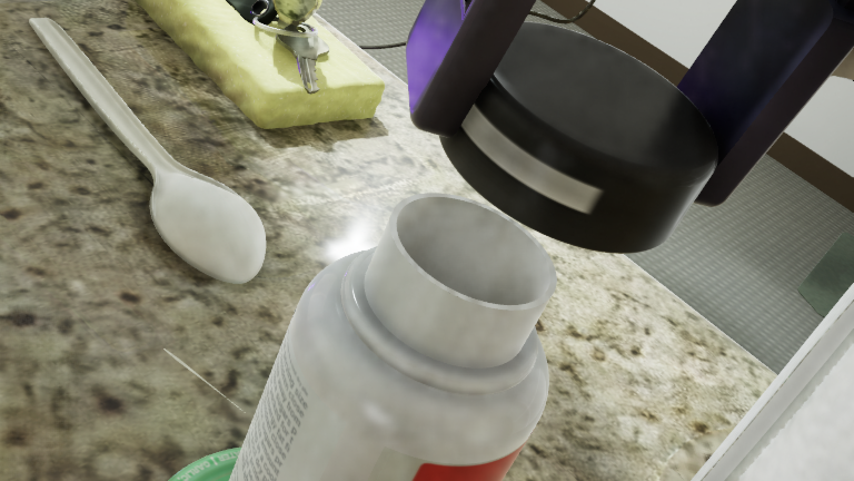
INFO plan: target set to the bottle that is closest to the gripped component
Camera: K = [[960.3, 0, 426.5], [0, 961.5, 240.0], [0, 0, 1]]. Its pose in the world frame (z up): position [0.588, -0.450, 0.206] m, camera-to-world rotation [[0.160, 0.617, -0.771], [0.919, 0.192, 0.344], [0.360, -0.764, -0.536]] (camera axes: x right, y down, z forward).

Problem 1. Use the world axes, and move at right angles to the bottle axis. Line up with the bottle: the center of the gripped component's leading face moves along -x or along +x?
-x
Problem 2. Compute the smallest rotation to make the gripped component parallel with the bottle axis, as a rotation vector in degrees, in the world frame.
[-1, -2, 0]
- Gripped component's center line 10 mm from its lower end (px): x=585, y=114
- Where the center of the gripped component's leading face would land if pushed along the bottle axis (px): x=493, y=286
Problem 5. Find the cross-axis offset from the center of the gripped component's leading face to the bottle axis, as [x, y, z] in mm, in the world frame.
[-10.0, -1.3, 0.0]
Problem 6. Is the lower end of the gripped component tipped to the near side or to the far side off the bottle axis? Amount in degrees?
3 degrees to the far side
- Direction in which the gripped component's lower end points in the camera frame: [-0.35, 0.74, 0.57]
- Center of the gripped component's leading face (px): x=557, y=167
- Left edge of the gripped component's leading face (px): x=442, y=108
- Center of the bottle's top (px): x=474, y=247
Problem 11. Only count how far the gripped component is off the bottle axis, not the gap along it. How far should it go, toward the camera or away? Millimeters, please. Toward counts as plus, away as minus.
-8.1 mm
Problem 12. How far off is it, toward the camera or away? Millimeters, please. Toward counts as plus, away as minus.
+8.1 mm
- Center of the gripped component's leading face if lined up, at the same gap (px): x=533, y=131
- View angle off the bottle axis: 58 degrees
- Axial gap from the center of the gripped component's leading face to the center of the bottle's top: 24.7 mm
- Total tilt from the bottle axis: 3 degrees
